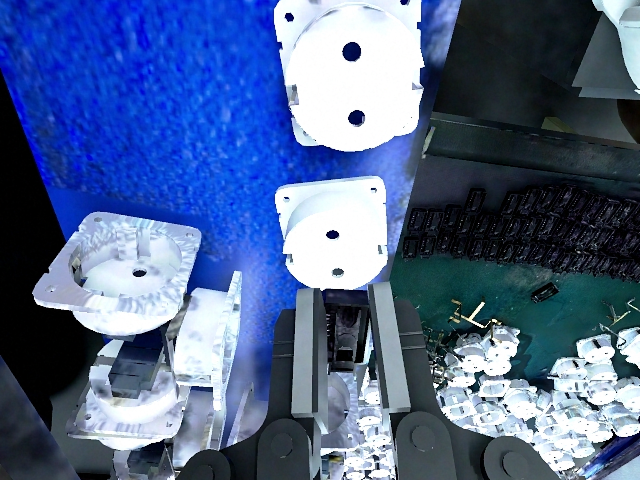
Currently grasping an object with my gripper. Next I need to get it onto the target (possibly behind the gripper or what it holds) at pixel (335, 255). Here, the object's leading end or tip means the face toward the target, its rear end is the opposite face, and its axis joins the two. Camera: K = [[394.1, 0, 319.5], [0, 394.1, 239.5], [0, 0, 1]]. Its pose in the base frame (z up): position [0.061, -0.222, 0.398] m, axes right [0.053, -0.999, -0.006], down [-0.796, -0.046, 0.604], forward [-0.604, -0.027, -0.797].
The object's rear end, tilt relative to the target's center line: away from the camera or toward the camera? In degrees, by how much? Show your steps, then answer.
If it were straight, the object would be seen about 49° from end-on
It's seen about 45° from end-on
Its rear end leans 49 - 45 = 4° toward the camera, so its leading end points away from the camera
=> Toward, 4°
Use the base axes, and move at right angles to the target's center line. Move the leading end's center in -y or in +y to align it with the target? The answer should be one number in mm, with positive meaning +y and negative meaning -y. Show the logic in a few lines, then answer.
Move right ≈ -2.0 mm, along [0.12, -0.99, 0.00]
Move away from the camera ≈ -11.6 mm, along [-0.99, -0.12, 0.00]
y: -2.0 × -0.99 + -11.6 × -0.12 = 3.4 mm
=> 3.4
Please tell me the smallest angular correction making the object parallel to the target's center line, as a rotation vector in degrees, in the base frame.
[2, -5, 0]
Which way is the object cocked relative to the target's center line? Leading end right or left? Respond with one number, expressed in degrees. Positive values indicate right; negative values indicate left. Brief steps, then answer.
Leading end at [343, 325]
10 mm back along its center line: [343, 346]
If it were straight, that would be at [344, 347]
The difference has a component of 0.7 px left
At about 2.94 px/mm, that's 0.7 / 2.94 = 0.2 mm
Its rear end leans asin(0.2 / 10) = 1° that way, so its leading end points right
=> 1
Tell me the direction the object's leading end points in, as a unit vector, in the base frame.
[-0.08, -0.03, -1.00]
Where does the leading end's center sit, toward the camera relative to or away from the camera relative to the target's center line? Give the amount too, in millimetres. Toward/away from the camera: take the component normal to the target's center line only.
Away, 11.6 mm
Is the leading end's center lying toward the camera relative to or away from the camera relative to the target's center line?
Away
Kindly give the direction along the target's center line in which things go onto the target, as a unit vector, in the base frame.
[0.00, 0.00, -1.00]
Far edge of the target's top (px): [337, 292]
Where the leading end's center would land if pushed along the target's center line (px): [340, 276]
